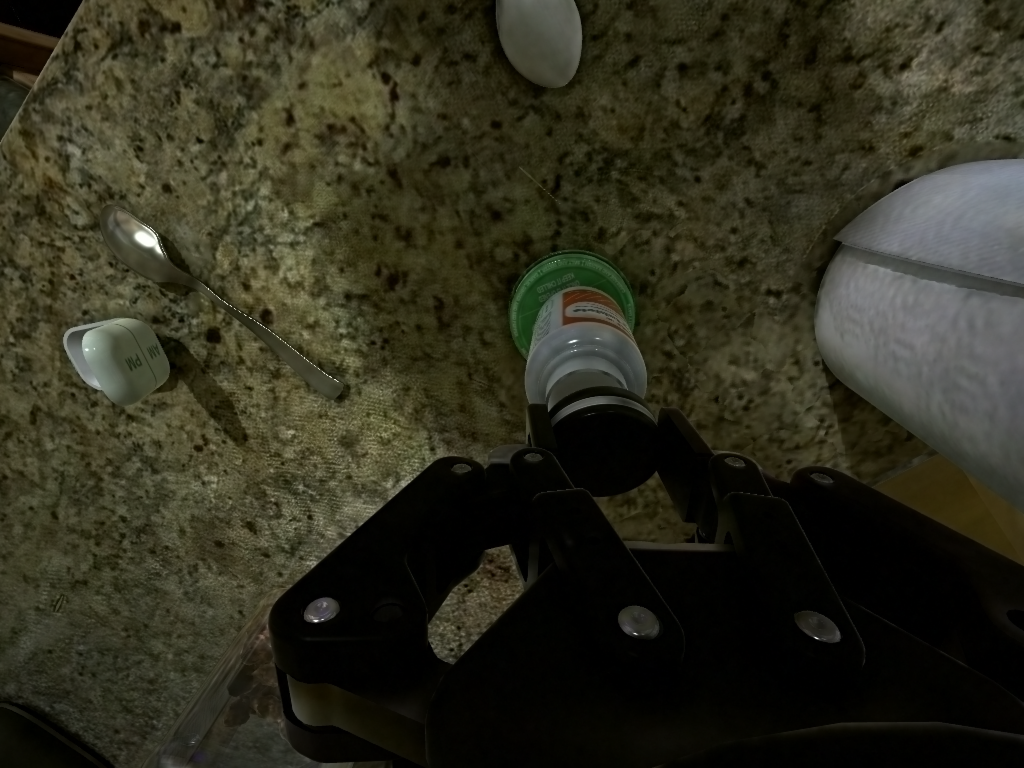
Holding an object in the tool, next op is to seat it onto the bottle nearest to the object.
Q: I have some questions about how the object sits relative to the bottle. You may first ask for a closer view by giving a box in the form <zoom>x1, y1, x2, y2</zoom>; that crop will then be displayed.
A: <zoom>500, 340, 670, 510</zoom>
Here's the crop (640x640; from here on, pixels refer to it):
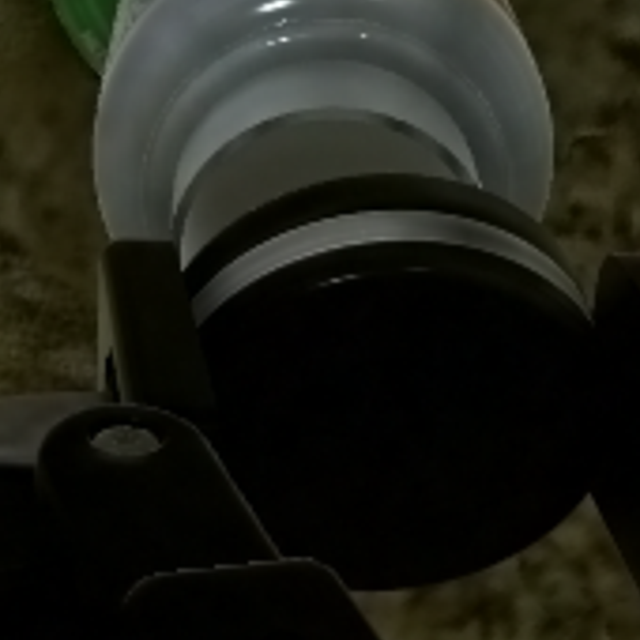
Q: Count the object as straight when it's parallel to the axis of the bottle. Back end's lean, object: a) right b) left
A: a
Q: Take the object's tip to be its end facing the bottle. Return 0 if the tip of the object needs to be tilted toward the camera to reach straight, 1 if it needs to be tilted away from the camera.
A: 1
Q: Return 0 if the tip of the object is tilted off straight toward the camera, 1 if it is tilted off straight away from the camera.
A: 0
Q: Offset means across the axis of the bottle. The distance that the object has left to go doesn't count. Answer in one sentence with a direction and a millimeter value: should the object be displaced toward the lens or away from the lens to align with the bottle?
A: It should be displaced 5 mm toward the lens.
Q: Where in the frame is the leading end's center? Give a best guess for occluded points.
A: (369, 339)
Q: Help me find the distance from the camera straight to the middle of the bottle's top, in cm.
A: 17.9 cm
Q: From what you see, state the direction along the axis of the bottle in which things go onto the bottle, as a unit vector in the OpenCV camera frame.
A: [0.10, -0.39, 0.92]
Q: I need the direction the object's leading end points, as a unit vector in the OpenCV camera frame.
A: [0.02, -0.59, 0.81]
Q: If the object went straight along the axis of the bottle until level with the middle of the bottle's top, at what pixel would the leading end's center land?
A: (363, 300)
